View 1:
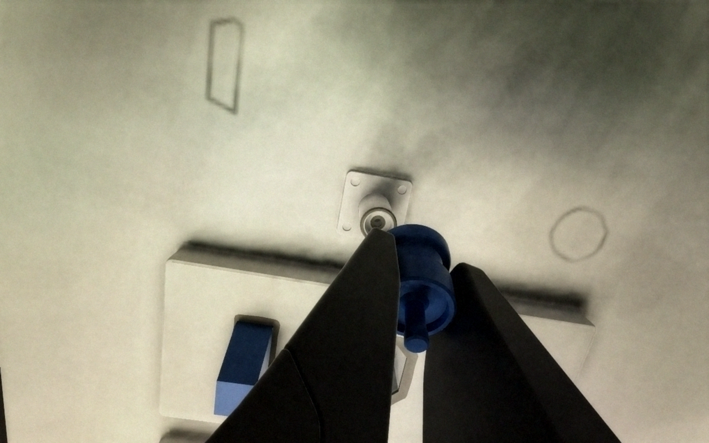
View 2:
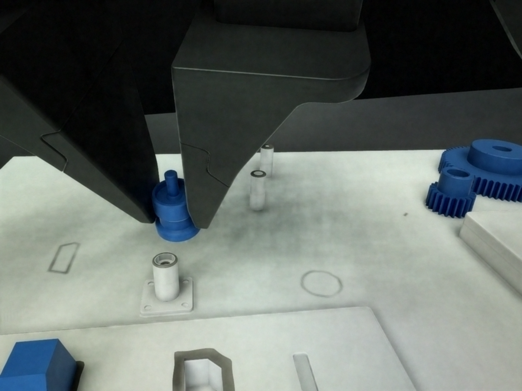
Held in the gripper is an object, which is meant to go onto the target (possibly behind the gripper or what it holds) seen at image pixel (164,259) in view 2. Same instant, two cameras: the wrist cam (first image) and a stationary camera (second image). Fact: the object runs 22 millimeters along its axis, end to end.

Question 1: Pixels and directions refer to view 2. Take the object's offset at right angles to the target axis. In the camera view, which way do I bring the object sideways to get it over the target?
To the left

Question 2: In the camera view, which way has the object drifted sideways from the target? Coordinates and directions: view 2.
To the right

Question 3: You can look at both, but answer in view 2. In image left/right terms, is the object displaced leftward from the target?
No

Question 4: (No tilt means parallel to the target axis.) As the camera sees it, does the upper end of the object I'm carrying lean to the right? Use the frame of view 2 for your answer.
No

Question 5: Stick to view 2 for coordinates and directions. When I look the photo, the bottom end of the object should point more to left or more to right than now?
left

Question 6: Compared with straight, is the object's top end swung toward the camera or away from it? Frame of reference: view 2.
The top end is swung toward the camera.
